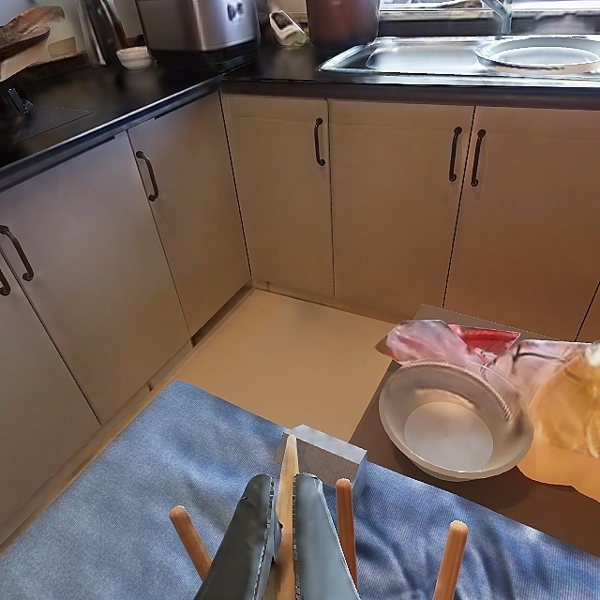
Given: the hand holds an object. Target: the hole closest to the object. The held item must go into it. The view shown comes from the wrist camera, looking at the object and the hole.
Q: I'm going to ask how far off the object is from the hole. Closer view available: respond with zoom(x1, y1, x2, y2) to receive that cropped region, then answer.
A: zoom(250, 390, 350, 490)
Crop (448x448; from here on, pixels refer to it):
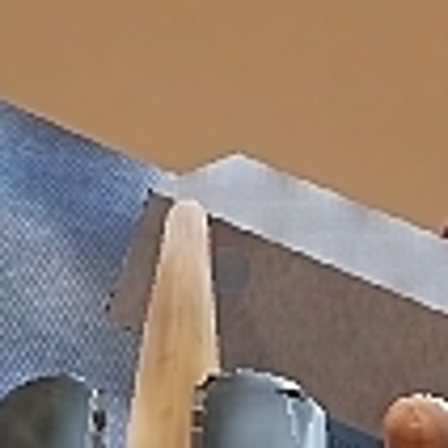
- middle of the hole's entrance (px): [228, 270]
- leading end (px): [187, 219]
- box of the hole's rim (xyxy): [205, 246, 251, 294]
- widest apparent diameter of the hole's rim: 49 px
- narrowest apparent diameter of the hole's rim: 45 px
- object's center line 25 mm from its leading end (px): [186, 241]
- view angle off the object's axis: 7 degrees
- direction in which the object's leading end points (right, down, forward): [-0.01, 0.18, 0.98]
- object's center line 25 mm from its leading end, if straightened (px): [141, 240]
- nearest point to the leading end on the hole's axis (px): [213, 279]
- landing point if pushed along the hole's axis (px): [202, 211]

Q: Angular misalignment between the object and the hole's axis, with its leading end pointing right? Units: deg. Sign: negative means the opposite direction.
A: -14

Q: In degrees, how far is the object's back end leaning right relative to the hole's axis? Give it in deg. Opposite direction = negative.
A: 14

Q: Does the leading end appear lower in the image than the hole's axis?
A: no
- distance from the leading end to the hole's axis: 9 mm
